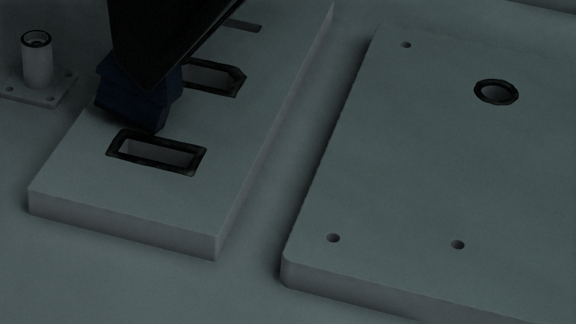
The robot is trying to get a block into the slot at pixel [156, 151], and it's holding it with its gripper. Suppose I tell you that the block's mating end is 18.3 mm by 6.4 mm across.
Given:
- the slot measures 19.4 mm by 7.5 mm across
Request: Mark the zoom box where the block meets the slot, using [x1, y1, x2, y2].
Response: [40, 0, 250, 210]
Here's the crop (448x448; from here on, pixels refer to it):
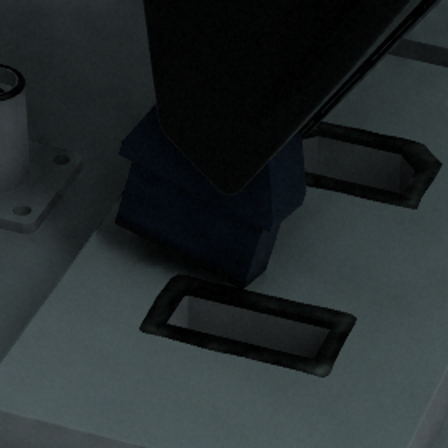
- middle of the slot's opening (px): [248, 322]
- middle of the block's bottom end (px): [190, 246]
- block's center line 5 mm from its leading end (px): [200, 213]
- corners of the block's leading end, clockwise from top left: [114, 223], [139, 204], [266, 270], [242, 290]
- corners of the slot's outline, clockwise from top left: [184, 287], [334, 322], [314, 359], [161, 322]
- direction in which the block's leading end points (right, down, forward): [-0.32, 0.80, 0.51]
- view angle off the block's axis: 59°
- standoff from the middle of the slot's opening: 3.2 mm
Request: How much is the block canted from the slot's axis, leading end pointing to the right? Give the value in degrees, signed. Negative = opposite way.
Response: -15
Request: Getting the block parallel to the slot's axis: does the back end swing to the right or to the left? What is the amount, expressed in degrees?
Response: left, 15°
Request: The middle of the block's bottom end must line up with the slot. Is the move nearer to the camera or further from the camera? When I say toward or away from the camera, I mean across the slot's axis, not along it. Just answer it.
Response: nearer
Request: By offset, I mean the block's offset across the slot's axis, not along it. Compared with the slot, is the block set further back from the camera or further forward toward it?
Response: Further back
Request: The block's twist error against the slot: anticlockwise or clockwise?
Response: The twist error is clockwise.
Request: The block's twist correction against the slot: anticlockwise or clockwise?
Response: The twist correction is anticlockwise.
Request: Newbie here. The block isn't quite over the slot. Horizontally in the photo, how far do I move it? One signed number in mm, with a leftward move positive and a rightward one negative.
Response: -7.0 mm
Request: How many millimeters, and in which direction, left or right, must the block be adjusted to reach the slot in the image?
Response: 7.0 mm, right
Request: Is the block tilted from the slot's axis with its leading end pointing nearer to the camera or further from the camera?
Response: nearer
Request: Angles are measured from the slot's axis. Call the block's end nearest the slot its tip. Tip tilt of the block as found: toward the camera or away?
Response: As found, the tip is tilted 4° toward the camera.
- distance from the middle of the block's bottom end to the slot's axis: 13.0 mm
